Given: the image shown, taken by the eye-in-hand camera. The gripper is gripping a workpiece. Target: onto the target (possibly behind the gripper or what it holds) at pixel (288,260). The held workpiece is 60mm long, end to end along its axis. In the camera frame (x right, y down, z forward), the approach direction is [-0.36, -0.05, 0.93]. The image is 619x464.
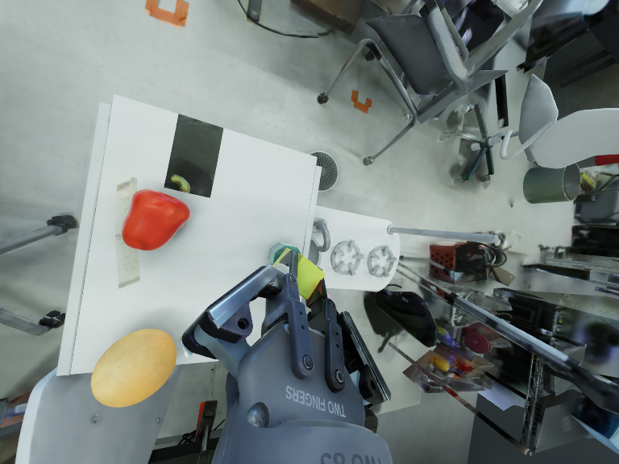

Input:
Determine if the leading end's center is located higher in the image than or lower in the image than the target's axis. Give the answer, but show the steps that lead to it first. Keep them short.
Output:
Leading end at (288, 264), target at (288, 260)
Gap along the axis ≈ 9.3 mm
Pushed straight on, it lands at (286, 263)
Its miss has a component of 2.1 px down in the image
Scale that way ≈ 0.8 px/mm
Offset = 2.1 / 0.8 = 2.6 mm
Answer: Lower
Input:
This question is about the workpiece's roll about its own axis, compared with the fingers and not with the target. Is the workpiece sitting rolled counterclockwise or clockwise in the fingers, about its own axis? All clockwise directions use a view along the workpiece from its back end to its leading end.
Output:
Clockwise
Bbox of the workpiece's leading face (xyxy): [270, 247, 304, 281]
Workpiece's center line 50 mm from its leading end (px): (301, 275)
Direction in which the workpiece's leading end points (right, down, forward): [-0.36, -0.05, 0.93]
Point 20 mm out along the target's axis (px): (292, 264)
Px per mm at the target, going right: 0.8
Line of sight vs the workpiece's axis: 19 degrees
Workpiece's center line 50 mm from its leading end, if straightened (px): (301, 275)
